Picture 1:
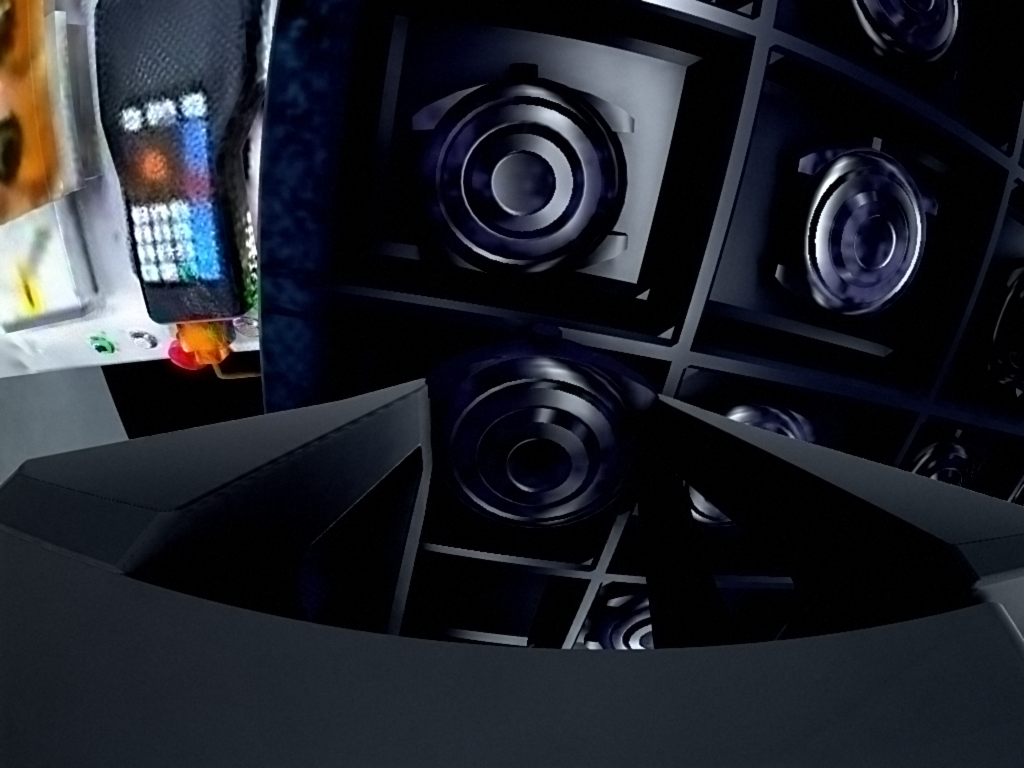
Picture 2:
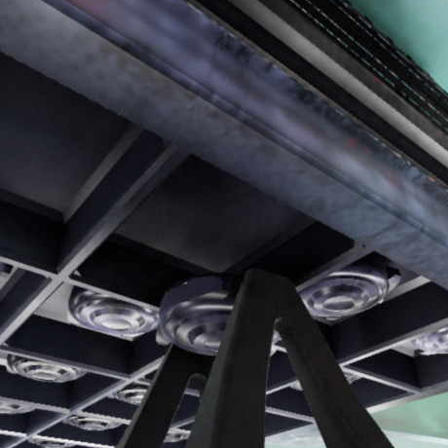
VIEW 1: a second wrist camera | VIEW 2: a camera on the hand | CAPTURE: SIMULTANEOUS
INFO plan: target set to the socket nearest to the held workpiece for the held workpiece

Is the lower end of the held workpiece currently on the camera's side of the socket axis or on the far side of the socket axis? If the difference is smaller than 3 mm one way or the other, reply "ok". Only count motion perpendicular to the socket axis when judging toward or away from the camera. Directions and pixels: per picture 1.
camera's side

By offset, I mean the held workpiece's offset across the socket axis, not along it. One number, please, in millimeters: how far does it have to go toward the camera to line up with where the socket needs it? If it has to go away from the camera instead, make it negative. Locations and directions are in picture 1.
-12 mm

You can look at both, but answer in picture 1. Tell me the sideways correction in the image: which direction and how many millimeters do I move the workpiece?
Left, 12 mm

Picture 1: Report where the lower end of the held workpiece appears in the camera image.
(537, 426)

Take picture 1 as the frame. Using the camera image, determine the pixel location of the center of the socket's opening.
(476, 460)

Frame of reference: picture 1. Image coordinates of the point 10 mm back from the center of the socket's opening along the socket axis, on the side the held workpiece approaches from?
(471, 490)

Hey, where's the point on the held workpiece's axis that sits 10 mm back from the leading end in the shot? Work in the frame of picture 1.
(537, 457)

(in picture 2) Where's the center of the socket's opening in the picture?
(210, 263)

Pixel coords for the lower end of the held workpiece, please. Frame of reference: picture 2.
(224, 302)

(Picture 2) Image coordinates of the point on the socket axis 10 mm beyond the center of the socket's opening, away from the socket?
(209, 295)

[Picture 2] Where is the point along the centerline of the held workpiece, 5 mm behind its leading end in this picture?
(224, 317)

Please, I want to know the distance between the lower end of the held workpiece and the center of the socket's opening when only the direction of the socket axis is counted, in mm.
4 mm

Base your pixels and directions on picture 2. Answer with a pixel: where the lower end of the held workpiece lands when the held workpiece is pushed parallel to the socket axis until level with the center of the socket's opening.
(224, 290)

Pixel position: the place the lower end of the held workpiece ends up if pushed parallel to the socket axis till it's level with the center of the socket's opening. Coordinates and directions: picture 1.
(537, 416)

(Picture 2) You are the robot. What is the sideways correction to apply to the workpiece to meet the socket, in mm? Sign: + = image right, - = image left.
-5 mm

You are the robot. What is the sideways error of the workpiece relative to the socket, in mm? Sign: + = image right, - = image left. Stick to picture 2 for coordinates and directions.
+5 mm
